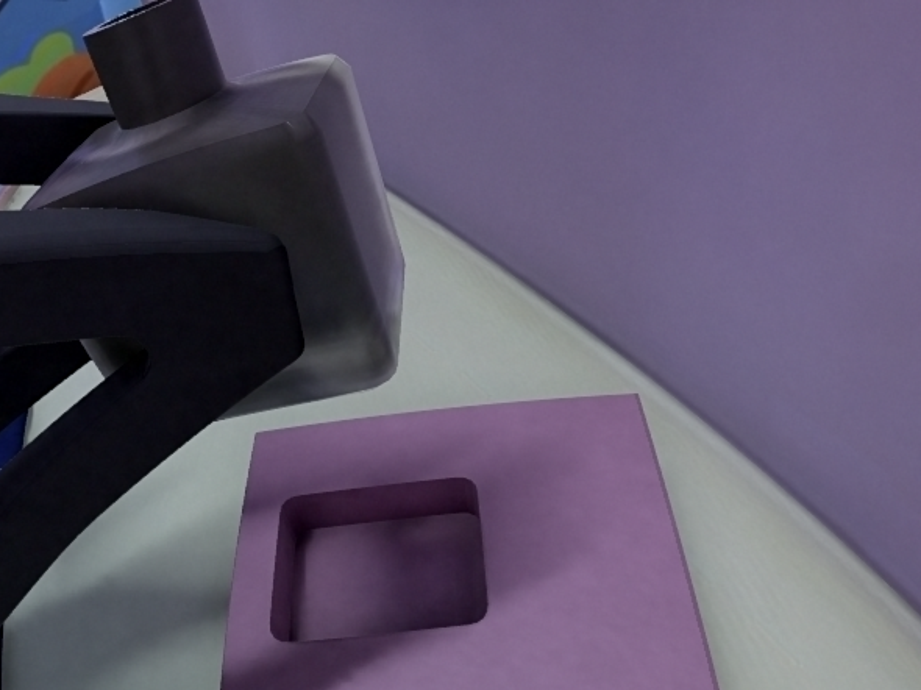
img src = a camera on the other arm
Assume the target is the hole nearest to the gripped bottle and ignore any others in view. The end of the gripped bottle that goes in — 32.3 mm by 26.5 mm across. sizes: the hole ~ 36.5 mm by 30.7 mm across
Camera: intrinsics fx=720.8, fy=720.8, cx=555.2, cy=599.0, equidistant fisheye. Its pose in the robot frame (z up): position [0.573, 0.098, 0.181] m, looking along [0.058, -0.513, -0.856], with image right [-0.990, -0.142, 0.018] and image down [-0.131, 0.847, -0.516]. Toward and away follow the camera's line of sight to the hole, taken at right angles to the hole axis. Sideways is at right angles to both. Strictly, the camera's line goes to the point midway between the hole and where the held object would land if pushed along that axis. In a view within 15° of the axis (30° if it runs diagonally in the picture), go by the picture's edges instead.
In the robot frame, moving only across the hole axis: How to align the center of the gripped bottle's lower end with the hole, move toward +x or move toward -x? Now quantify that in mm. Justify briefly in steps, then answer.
Move to the right ≈ 4.1 mm, along [-0.84, -0.54, 0.00]
Move further from the camera ≈ -0.7 mm, along [0.54, -0.84, 0.00]
x: 4.1 × -0.84 + -0.7 × 0.54 = -3.8 mm
Final answer: -x, 3.8 mm
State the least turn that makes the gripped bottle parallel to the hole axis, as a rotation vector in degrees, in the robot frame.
[2, -4, 0]
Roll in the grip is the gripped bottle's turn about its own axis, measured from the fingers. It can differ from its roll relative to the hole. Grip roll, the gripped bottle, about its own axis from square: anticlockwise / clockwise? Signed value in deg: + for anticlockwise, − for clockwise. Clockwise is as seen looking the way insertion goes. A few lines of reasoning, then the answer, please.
Across its lower end, its midline runs from [164, 370] to [404, 319]
Square in the fingers, that would run from [160, 388] to [402, 304]
So it's rolled about 12° clockwise
Final answer: -12
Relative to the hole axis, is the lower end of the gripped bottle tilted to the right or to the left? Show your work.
Lower end at [276, 343]
30 mm back along its center line: [189, 124]
If it were straight, that would be at [211, 117]
The difference has a component of 23.4 px to the left
At about 10.28 px/mm, that's 23.4 / 10.28 = 2.3 mm
Its back end leans asin(2.3 / 30) = 4° that way, so its lower end points to the right
Final answer: Right
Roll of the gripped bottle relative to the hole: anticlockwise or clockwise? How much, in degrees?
Clockwise, 1°
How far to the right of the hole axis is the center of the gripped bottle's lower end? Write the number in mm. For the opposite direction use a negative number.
-4.1
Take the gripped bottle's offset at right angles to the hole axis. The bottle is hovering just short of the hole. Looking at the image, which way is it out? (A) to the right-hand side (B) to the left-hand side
B
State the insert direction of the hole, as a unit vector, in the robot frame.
[0.00, 0.00, -1.00]
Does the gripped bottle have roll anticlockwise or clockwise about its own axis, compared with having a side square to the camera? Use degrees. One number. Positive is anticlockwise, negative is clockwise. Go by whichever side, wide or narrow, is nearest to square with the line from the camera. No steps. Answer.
-23
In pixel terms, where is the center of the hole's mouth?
[375, 554]
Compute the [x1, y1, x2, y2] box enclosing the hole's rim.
[267, 475, 490, 645]
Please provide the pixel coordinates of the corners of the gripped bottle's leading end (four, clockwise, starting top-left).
[188, 309], [408, 261], [399, 394], [138, 446]
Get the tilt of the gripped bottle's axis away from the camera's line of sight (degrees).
56°
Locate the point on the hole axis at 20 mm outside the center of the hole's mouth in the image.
[351, 477]
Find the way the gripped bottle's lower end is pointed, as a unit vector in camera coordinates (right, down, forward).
[0.06, 0.50, 0.86]
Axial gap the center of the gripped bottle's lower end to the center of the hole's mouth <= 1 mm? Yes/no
No
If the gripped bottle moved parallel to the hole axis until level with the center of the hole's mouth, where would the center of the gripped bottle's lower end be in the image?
[352, 559]
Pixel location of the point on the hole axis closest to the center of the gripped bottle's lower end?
[309, 336]
